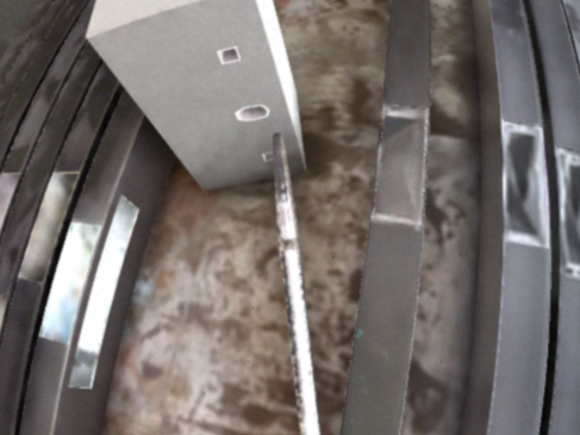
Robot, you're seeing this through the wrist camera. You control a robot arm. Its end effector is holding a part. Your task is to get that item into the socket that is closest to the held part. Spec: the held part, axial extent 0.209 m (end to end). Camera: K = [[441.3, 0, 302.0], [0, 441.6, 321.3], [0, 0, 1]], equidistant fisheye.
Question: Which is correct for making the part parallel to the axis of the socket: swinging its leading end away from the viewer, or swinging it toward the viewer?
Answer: toward

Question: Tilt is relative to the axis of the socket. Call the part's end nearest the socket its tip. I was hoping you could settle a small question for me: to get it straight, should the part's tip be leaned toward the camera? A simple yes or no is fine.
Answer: Yes

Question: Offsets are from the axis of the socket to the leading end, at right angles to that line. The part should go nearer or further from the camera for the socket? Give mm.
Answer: Nearer, 2.2 mm.

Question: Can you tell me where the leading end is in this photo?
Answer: (277, 133)

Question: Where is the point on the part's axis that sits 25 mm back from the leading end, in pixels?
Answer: (283, 191)

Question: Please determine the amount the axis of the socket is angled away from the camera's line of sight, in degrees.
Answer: 51

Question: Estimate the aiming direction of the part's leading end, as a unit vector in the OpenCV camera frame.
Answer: [-0.11, -0.97, 0.22]

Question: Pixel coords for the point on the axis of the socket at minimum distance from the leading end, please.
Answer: (253, 131)

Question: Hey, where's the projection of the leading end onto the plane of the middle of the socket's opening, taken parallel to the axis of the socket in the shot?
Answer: (275, 114)

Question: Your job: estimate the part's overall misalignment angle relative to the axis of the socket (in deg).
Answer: 2
